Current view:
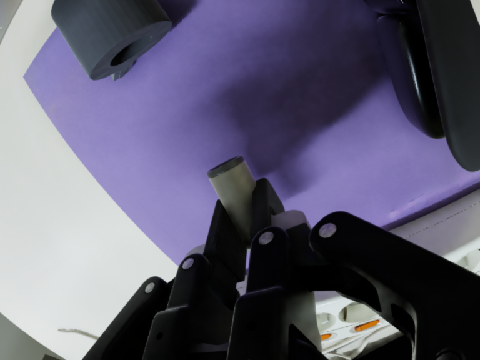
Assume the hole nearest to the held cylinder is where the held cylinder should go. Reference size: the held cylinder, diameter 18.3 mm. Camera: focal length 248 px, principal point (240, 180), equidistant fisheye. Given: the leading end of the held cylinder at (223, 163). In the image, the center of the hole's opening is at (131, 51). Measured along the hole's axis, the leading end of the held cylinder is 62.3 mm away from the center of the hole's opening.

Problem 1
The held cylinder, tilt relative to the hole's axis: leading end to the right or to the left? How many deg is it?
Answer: right, 7 degrees
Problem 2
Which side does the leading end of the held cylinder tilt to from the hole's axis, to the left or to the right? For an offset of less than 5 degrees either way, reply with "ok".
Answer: right
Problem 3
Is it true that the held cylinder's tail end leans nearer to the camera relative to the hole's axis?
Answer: yes
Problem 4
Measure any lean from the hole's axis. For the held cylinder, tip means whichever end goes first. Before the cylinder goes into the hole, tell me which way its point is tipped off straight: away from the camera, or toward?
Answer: Away
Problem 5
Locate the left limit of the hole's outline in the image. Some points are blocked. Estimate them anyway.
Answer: (111, 65)
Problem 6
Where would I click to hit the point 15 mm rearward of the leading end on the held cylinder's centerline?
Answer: (239, 193)
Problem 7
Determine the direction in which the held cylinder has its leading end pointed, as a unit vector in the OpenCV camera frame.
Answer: [-0.45, -0.88, -0.15]
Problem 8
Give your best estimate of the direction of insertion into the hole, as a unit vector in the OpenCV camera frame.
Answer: [-0.51, -0.76, -0.41]
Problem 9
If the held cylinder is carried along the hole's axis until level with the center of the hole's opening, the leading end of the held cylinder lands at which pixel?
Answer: (142, 43)
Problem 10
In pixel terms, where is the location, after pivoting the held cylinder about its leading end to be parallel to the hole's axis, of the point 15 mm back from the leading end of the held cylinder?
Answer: (241, 188)
